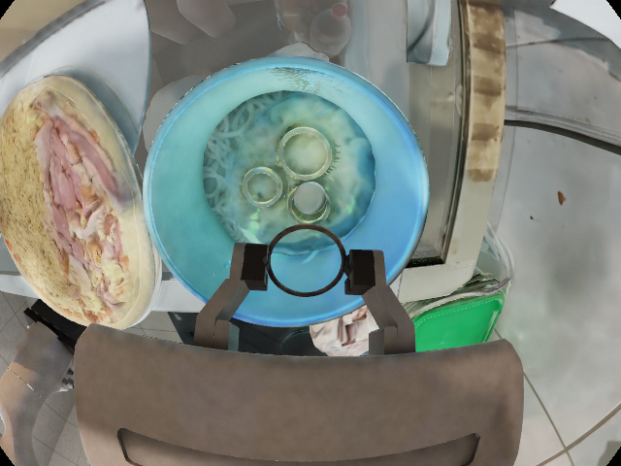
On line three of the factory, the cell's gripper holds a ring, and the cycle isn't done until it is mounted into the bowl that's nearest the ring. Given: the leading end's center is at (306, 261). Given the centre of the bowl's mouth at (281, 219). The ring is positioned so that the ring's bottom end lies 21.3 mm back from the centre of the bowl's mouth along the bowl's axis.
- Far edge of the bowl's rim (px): (280, 323)
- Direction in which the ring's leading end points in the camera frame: [-0.04, -0.34, 0.94]
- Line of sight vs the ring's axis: 26°
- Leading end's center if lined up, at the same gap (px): (278, 237)
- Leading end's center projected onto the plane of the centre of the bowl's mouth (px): (305, 240)

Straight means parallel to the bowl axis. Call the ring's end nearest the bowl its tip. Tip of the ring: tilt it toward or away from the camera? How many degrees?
Toward, 7°

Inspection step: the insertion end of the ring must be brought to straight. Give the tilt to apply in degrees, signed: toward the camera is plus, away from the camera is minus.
7°

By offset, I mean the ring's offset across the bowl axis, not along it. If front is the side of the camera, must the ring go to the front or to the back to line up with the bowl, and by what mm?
To the front, 12 mm.

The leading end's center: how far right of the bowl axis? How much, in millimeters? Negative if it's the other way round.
13
